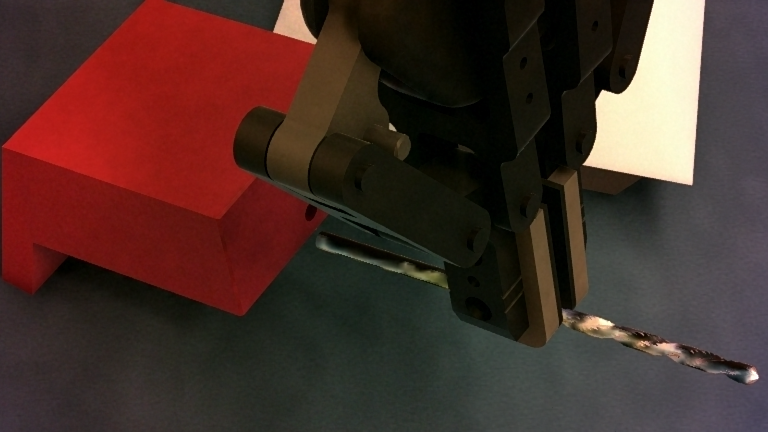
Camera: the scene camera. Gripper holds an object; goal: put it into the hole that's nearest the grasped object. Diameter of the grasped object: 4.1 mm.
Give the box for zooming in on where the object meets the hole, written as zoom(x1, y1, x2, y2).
zoom(290, 170, 480, 360)
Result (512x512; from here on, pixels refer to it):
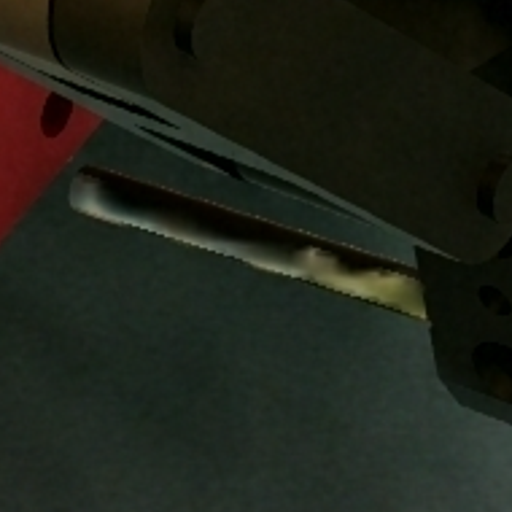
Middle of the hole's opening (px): (57, 110)
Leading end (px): (83, 187)
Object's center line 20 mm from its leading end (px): (277, 249)
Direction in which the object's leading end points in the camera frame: [-0.80, -0.25, 0.54]
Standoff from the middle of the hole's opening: 3.8 mm
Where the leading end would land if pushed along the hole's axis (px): (46, 175)
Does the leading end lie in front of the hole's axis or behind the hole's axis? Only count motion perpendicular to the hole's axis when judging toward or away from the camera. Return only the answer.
Behind
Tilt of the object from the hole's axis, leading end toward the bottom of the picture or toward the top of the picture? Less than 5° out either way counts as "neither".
neither
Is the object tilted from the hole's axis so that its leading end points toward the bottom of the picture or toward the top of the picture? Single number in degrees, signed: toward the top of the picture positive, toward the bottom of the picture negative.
-1
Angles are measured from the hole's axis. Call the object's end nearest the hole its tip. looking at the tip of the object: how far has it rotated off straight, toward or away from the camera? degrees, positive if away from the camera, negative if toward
+5°
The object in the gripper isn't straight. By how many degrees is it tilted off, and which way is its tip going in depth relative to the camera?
5°, tip away from the camera
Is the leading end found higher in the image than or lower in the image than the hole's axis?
Lower
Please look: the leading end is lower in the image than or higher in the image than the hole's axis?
Lower
